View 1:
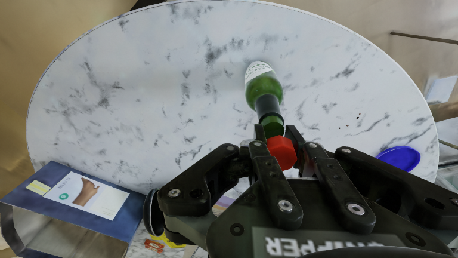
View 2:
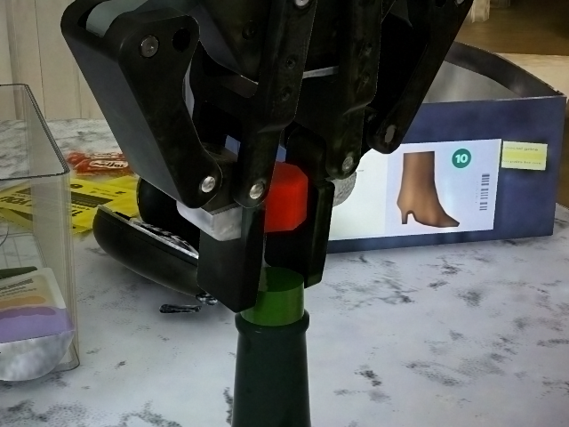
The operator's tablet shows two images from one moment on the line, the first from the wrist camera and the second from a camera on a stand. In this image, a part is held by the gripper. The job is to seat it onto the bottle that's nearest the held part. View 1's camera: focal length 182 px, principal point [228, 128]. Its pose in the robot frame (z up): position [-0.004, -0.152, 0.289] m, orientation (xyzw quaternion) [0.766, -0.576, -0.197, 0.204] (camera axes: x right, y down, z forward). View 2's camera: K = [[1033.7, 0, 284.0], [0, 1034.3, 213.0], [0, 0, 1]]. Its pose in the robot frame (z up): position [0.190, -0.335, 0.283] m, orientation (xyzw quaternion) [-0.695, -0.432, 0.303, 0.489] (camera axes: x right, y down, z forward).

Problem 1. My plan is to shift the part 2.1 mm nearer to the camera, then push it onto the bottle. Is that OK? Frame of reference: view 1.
Not yet. Swing the part's tail end 5° further from the camera, pivoting on its leading end. Then make that move, and guide it straight on.

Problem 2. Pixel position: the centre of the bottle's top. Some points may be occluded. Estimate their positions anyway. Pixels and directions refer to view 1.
[273, 131]

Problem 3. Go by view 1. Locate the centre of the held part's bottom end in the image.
[277, 148]

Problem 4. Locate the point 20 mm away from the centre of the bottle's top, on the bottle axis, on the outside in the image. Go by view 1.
[276, 145]

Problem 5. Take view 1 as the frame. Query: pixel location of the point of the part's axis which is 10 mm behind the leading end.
[279, 155]

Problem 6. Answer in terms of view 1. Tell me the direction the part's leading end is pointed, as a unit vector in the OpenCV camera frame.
[0.07, -0.45, 0.89]

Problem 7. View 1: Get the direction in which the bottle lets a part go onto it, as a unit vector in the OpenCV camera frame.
[0.07, -0.54, 0.84]

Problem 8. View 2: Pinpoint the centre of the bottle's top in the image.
[272, 278]

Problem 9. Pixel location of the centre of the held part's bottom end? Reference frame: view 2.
[266, 215]

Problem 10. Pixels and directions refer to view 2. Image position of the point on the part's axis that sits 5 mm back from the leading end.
[267, 201]

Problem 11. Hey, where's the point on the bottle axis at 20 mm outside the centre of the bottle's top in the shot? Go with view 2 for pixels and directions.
[272, 219]

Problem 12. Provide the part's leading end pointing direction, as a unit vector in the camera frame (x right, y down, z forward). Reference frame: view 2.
[-0.07, 0.91, 0.41]

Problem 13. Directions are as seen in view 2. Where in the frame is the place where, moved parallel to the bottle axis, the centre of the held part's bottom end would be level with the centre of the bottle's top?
[266, 277]

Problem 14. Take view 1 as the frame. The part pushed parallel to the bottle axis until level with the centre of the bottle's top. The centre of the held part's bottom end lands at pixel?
[273, 133]

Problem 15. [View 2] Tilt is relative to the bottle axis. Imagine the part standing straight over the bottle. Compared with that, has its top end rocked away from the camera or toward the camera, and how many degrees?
Toward the camera, 5 degrees.

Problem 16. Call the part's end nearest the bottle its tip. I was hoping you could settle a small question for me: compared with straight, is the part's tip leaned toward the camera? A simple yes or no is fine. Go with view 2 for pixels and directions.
No
